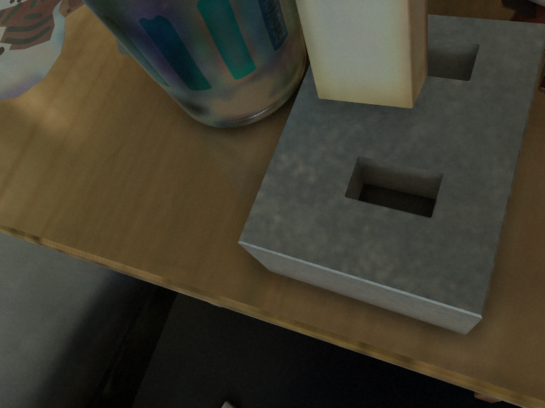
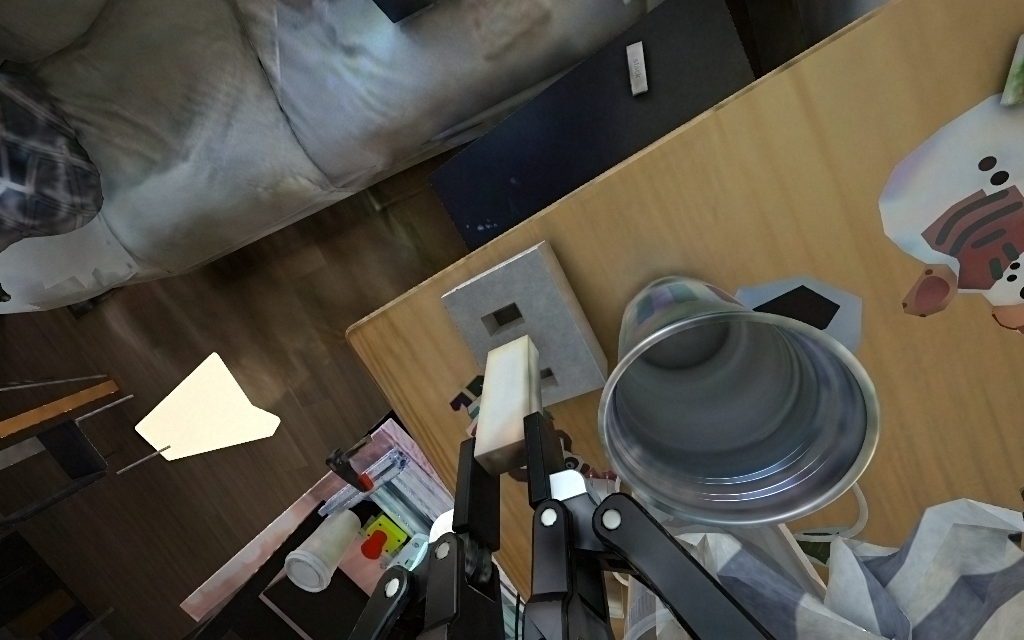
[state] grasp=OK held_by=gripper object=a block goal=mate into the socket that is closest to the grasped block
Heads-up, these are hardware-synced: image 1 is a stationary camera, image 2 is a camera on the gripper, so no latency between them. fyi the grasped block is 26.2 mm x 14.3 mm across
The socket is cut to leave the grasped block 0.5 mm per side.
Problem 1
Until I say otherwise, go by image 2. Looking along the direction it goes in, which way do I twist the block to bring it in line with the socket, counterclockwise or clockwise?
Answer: Twist it 2° counterclockwise.
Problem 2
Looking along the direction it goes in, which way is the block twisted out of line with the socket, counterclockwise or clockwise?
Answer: It's twisted 2° clockwise out of line.
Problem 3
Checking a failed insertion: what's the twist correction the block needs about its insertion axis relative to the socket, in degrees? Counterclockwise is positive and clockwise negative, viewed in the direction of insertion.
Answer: 2°
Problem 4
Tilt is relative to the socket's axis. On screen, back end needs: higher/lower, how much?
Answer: Higher, 10°
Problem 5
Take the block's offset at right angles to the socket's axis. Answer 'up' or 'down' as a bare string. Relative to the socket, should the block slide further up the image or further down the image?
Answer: up
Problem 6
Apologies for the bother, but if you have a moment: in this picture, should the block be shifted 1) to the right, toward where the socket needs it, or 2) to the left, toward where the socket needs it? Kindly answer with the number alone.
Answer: 2
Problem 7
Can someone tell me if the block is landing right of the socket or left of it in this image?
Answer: It's landing right of it.
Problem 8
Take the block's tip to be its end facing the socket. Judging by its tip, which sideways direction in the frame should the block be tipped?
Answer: Right
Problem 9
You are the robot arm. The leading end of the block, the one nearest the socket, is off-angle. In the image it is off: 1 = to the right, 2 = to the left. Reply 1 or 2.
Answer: 2
